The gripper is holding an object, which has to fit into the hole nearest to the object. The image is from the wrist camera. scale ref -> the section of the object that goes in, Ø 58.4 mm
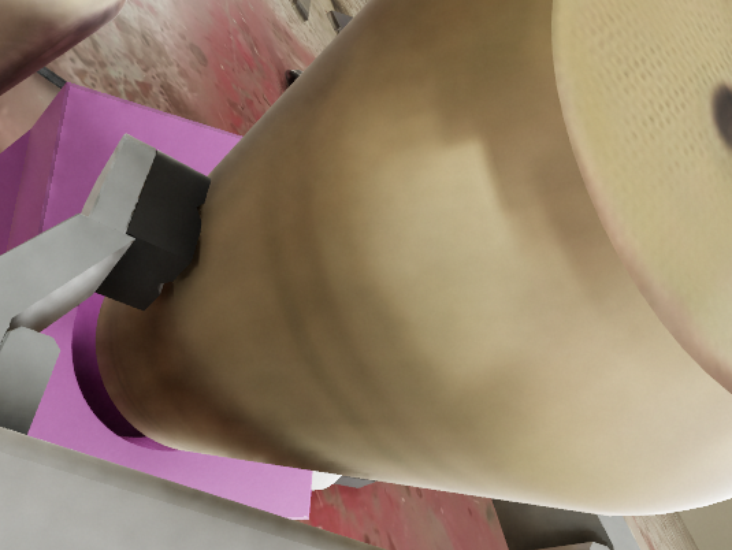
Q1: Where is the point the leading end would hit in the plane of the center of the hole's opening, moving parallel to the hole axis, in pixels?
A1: (170, 338)
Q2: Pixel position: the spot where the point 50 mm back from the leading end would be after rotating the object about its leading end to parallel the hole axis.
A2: (313, 342)
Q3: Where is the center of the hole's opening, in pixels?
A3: (182, 339)
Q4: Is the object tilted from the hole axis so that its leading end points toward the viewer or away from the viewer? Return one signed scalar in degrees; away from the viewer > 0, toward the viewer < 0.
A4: 4
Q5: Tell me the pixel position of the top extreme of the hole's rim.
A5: (188, 233)
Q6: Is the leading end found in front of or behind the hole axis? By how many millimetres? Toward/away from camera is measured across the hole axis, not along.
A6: In front, 3.7 mm
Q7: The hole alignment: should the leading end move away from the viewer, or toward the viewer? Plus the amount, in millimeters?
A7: Away, 3.7 mm
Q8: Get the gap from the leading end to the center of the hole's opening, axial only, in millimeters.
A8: 23.7 mm
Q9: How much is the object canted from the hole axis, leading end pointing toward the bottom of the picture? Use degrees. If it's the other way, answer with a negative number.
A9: 8
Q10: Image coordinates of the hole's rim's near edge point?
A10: (71, 336)
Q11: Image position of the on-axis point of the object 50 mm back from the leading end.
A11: (298, 305)
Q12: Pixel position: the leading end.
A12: (204, 339)
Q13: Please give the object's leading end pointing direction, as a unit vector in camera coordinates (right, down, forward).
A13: [-0.48, 0.28, 0.83]
